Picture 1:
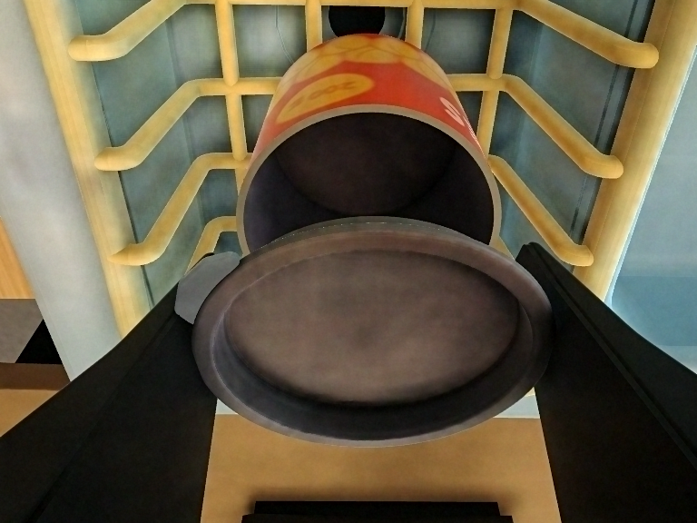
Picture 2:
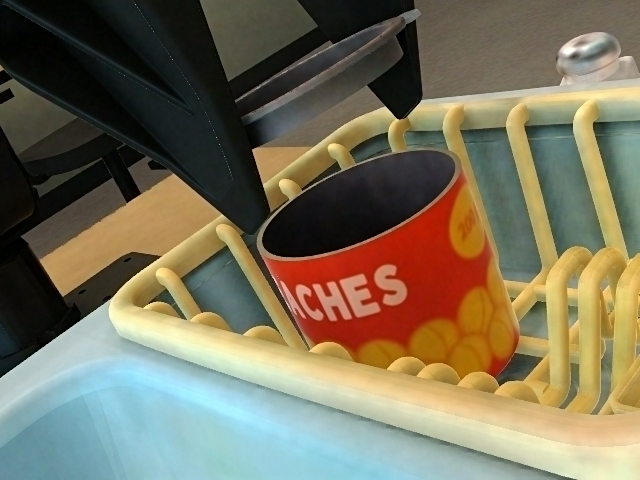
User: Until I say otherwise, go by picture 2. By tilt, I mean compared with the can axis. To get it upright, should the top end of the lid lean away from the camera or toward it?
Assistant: toward
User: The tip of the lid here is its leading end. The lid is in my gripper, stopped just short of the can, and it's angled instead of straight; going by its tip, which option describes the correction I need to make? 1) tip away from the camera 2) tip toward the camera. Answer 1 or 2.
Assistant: 1
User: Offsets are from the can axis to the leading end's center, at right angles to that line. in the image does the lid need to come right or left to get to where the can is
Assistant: right
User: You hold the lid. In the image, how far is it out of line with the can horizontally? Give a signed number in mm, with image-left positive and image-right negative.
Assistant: +2 mm
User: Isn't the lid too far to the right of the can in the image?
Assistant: No
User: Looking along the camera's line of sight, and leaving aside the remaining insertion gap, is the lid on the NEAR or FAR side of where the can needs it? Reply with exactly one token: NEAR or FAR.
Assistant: FAR
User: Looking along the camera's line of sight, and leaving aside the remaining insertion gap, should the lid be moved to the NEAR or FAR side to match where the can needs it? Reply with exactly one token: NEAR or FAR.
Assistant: NEAR
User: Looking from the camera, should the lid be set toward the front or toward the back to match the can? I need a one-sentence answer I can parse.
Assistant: It should be set toward the front.
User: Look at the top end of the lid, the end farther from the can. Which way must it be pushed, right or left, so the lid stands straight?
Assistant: Right
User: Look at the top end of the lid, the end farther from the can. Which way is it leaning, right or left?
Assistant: Left
